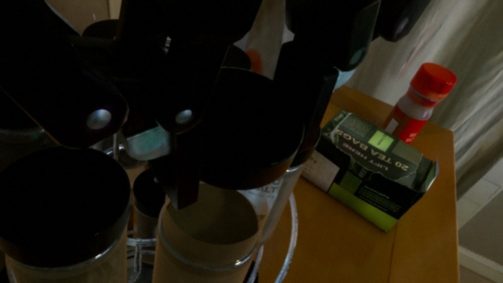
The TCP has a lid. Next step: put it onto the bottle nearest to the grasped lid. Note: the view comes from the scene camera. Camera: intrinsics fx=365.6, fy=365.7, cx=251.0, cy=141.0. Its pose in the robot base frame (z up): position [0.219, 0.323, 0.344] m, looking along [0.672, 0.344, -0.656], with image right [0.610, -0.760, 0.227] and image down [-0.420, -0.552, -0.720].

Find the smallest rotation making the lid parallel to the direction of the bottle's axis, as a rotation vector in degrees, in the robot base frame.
[-4, 7, 0]
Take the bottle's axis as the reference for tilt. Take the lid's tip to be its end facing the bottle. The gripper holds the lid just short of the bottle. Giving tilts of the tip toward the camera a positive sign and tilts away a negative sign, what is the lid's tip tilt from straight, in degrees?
-8°
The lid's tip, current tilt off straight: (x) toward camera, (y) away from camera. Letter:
y
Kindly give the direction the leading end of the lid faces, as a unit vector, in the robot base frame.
[0.12, 0.08, -0.99]
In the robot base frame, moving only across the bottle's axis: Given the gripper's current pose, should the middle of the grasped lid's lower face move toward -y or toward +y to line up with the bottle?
-y
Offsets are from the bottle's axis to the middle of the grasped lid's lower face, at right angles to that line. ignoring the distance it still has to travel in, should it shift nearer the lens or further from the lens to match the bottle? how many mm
nearer the lens, 8 mm
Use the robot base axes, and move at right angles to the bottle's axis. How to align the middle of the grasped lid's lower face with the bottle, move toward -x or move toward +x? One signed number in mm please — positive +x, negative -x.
-6
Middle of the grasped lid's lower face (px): [232, 135]
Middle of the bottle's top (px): [213, 217]
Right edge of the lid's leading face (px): [294, 152]
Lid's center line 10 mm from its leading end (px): [238, 116]
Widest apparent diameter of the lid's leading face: 129 px
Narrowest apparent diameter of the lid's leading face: 98 px
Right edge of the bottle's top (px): [257, 228]
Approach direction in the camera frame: [-0.23, 0.72, 0.66]
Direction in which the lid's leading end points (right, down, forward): [-0.21, 0.62, 0.76]
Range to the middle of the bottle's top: 15.2 cm
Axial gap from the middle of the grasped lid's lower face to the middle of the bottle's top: 38 mm
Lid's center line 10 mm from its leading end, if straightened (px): [238, 113]
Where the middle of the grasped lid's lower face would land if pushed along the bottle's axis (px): [215, 202]
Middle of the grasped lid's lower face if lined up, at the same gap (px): [231, 150]
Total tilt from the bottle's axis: 8°
